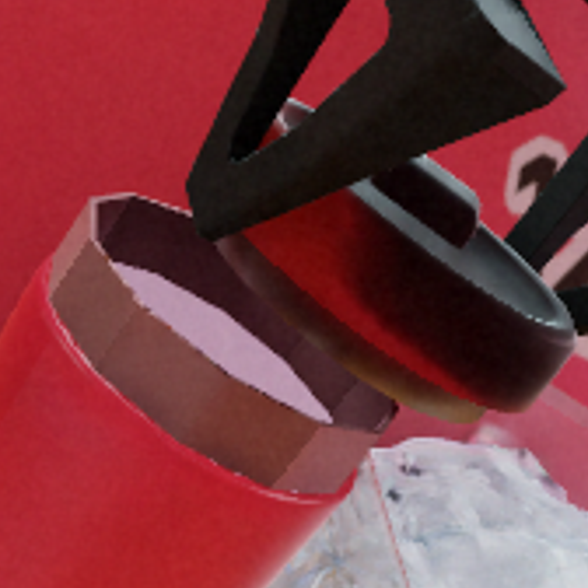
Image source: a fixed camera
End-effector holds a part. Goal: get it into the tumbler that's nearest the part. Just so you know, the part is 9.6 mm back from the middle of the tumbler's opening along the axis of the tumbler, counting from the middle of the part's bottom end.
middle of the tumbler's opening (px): [246, 306]
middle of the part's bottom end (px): [348, 310]
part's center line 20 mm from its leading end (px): [405, 235]
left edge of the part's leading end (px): [210, 208]
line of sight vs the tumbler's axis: 72.1°
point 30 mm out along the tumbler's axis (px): [333, 189]
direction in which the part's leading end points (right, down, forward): [-0.60, 0.74, 0.30]
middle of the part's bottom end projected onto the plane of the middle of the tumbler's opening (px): [321, 344]
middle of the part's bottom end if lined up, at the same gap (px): [273, 269]
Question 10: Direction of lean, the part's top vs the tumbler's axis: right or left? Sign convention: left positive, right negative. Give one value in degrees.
0.4
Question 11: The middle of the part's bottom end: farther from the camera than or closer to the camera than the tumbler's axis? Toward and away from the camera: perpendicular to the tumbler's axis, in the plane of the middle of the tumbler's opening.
farther
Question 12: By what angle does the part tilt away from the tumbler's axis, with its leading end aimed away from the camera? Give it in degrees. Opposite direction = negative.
-0.6
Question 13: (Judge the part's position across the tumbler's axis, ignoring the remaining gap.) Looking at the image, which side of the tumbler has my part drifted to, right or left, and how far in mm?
Right, 17.3 mm
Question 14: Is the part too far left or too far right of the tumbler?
right
